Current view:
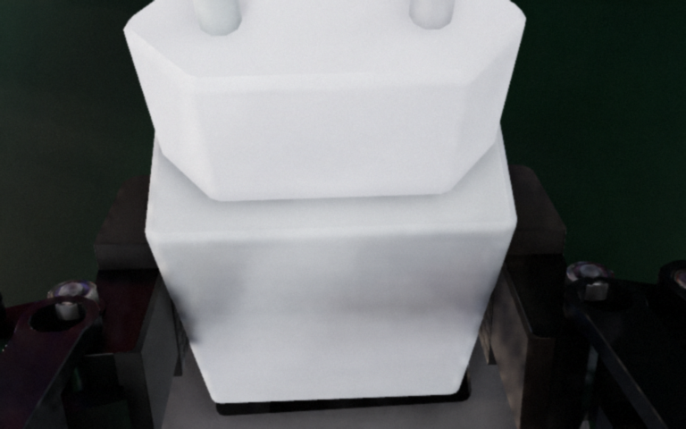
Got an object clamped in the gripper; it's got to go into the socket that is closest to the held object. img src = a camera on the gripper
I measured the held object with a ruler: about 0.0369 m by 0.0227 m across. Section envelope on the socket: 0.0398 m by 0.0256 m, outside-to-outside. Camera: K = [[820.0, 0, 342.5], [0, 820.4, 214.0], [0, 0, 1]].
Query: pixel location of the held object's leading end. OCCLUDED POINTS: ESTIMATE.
(333, 330)

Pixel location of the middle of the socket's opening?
(340, 331)

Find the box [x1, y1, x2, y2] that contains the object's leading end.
[211, 261, 460, 405]

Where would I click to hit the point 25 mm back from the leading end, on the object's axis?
(331, 251)

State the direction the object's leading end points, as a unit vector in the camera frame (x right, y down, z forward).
[0.00, 0.53, 0.85]

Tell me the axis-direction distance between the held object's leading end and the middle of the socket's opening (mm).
5

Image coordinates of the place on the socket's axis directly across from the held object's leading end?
(336, 319)

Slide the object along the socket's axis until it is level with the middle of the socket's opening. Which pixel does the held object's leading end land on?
(338, 342)

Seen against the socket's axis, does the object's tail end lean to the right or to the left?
right

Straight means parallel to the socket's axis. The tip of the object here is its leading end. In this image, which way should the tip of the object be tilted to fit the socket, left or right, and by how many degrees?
Right, 8 degrees

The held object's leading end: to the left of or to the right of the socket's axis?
left

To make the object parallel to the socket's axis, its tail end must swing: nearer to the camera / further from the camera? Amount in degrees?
3° further

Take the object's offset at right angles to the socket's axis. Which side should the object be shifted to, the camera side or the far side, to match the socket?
The far side, 2 mm.

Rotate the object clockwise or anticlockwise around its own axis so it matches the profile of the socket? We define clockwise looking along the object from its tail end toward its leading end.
clockwise

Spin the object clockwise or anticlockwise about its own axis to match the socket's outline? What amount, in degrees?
2° clockwise

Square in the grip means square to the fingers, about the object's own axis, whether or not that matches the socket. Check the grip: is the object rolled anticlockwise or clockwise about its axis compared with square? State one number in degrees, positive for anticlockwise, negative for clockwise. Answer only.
0
